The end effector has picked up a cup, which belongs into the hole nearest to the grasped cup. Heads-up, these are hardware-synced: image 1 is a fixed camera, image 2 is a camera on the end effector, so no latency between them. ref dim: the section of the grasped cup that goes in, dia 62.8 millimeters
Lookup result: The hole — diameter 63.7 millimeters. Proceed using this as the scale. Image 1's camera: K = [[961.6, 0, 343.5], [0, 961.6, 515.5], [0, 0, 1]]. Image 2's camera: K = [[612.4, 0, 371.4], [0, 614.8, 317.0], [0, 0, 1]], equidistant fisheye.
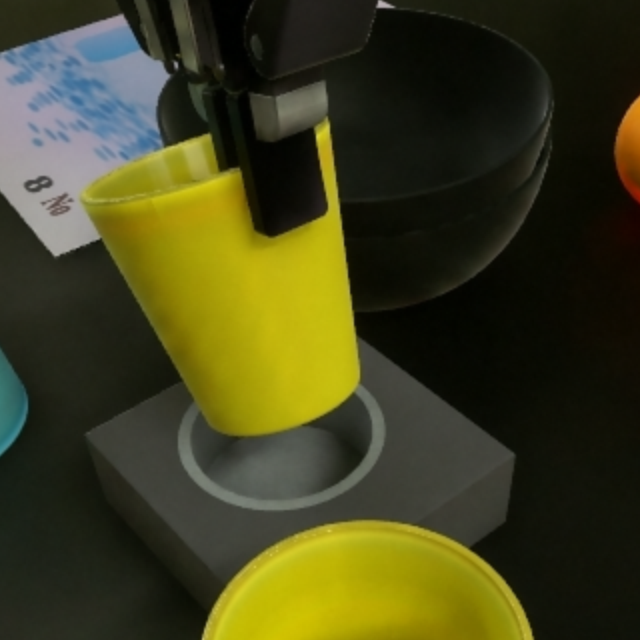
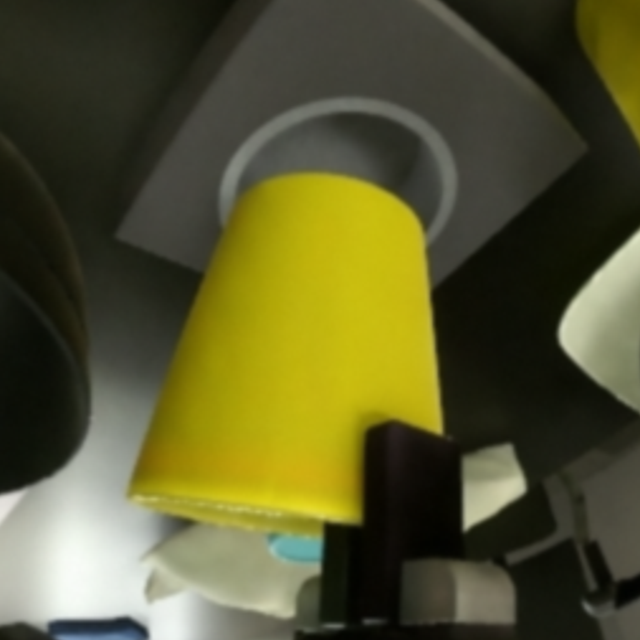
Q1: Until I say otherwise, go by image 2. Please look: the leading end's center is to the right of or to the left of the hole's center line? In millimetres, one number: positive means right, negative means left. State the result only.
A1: -5
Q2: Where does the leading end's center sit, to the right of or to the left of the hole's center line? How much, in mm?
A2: Left, 5 mm
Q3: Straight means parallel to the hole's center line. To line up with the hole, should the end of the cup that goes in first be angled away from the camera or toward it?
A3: away
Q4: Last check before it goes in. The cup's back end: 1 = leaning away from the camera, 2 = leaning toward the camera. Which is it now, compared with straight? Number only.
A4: 1
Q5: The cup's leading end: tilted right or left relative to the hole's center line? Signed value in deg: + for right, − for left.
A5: 17
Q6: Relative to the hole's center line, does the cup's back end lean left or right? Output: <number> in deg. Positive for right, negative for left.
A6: -17
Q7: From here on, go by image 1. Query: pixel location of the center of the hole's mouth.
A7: (281, 431)
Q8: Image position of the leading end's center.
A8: (284, 397)
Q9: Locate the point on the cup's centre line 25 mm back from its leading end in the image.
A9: (261, 331)
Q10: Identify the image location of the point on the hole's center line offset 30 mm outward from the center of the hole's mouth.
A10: (273, 366)
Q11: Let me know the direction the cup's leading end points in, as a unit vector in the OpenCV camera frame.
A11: [0.26, 0.82, 0.51]
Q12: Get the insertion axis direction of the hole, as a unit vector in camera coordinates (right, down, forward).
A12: [0.03, 0.64, 0.77]
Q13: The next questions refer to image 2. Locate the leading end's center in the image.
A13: (327, 228)
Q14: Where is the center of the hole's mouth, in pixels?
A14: (340, 203)
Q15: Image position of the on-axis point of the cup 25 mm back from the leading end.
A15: (315, 307)
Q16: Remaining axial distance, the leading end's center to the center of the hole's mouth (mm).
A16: 11 mm
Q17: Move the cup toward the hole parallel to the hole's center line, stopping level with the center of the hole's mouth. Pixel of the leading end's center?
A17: (322, 204)
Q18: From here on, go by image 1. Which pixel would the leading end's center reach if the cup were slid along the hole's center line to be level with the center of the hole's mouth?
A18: (286, 420)
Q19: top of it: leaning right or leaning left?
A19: left
